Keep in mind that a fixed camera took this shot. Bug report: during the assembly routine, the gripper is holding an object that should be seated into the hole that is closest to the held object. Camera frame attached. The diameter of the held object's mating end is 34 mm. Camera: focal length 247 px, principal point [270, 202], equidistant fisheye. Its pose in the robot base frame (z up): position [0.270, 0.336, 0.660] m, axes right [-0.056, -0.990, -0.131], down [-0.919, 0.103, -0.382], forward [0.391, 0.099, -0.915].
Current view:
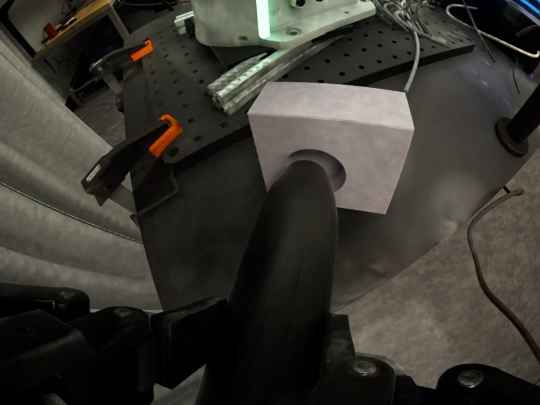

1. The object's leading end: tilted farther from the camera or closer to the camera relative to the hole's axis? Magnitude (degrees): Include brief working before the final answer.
If it were straight, the object would be seen about 49° from end-on
It's seen about 42° from end-on
Its back end leans 49 - 42 = 7° closer to the camera, so its leading end points farther from the camera
Answer: 7° farther
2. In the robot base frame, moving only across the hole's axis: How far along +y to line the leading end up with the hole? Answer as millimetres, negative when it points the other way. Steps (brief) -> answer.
Move right ≈ 3.9 mm, along [-0.34, -0.94, -0.10]
Move farther from the camera ≈ -1.1 mm, along [-0.18, 0.17, -0.97]
y: 3.9 × -0.94 + -1.1 × 0.17 = -3.9 mm
Answer: -3.9
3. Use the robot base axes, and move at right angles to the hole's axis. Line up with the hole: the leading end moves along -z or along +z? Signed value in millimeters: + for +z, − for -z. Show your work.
Move right ≈ 3.9 mm, along [-0.34, -0.94, -0.10]
Move farther from the camera ≈ -1.1 mm, along [-0.18, 0.17, -0.97]
z: 3.9 × -0.1 + -1.1 × -0.97 = 0.7 mm
Answer: 0.7
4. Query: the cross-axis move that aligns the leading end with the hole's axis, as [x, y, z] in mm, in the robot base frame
[-1.1, -3.8, 0.7]
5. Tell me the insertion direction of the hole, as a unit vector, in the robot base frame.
[0.92, -0.31, -0.23]
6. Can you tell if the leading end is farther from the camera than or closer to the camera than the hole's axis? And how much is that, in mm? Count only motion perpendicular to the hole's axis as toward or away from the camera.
1.1 mm farther
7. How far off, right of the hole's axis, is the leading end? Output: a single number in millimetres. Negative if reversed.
-3.9
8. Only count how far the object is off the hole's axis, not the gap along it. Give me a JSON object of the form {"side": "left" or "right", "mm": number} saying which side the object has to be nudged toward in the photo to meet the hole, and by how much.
{"side": "right", "mm": 3.9}
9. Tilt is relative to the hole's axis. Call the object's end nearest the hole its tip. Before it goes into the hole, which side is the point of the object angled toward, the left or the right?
It's angled toward the left.
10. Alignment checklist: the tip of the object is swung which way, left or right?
left
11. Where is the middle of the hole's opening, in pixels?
[313, 173]
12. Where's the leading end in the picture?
[306, 176]
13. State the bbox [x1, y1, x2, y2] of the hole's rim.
[282, 149, 345, 194]
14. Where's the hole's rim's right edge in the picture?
[345, 182]
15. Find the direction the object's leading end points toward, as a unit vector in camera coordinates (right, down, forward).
[0.22, -0.73, 0.65]
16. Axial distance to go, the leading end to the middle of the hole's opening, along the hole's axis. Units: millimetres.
2.4 mm
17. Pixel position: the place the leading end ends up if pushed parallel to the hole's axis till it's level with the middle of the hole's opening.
[307, 173]
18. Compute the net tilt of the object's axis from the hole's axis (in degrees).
8
